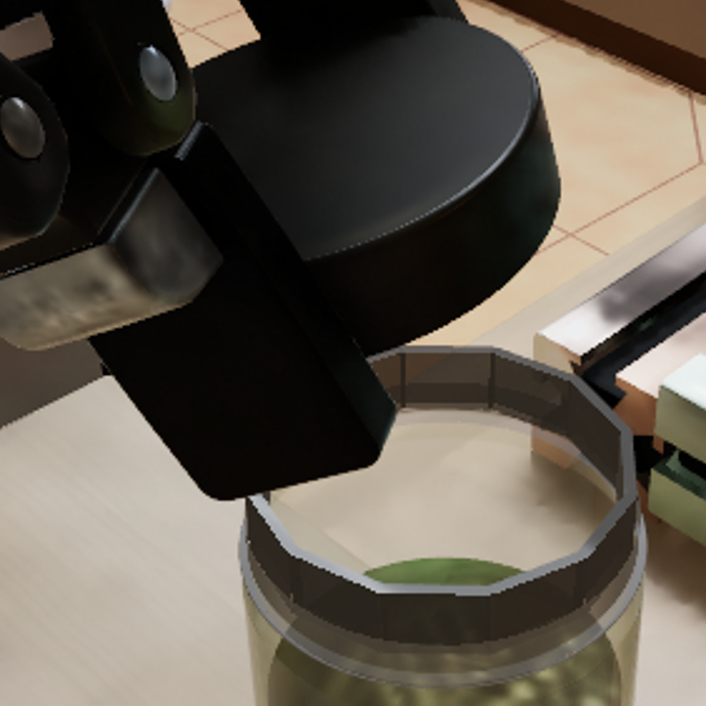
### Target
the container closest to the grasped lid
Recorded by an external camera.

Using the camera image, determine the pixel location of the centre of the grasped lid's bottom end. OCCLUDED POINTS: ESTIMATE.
(333, 229)
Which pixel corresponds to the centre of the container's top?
(440, 460)
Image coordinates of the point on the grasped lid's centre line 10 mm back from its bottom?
(309, 151)
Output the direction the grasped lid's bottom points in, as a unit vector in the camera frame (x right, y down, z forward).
[0.21, 0.76, 0.61]
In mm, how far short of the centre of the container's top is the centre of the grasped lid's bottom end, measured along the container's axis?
23 mm
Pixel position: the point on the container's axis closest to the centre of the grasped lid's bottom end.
(439, 287)
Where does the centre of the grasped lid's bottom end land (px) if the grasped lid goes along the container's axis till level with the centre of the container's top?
(342, 398)
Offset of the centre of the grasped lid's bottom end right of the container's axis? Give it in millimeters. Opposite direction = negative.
-11
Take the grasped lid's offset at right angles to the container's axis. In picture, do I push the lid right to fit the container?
Yes
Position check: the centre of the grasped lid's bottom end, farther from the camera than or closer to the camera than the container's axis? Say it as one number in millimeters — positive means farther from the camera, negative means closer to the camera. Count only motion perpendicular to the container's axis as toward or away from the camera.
12
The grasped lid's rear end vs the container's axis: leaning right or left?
left
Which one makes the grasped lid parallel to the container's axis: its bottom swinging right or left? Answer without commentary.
left
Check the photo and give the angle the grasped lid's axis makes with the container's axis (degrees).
12
